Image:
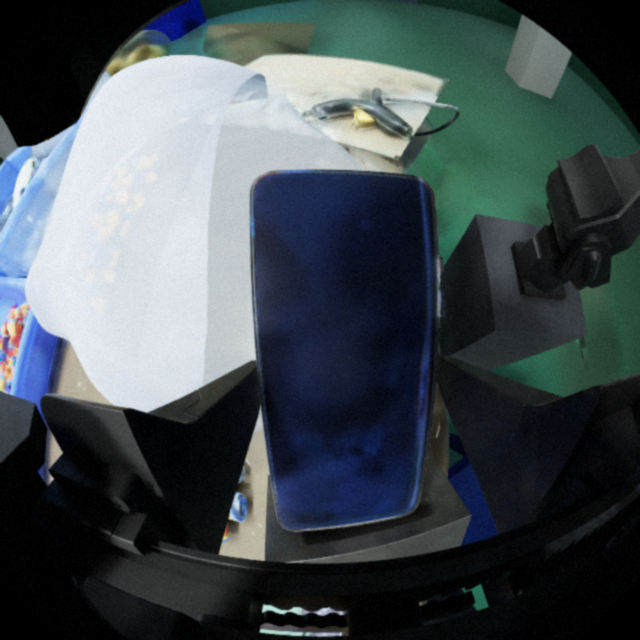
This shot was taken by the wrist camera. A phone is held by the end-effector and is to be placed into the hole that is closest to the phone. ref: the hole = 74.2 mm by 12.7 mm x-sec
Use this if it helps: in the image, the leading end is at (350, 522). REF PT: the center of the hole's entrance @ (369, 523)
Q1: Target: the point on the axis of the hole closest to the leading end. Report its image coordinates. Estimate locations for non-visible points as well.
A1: (368, 516)

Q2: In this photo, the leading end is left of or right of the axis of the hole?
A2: left

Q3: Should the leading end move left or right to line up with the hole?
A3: right

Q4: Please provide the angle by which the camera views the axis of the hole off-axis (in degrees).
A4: 33 degrees

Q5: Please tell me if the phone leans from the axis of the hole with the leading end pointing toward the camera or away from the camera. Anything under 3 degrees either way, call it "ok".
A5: toward

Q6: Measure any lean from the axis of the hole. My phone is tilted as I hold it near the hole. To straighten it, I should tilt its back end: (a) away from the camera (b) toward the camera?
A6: b

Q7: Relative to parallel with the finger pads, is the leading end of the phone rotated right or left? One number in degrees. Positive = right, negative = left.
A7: 1

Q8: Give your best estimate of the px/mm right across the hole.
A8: 1.9

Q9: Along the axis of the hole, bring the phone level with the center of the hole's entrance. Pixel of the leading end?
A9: (351, 529)

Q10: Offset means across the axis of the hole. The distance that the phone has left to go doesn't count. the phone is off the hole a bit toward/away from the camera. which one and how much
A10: toward, 2.1 mm

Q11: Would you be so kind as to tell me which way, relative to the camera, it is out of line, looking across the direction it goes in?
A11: Toward the camera

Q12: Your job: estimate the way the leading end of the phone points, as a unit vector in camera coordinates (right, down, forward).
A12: [0.04, 0.99, 0.13]

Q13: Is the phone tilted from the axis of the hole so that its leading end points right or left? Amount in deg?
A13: left, 7 degrees
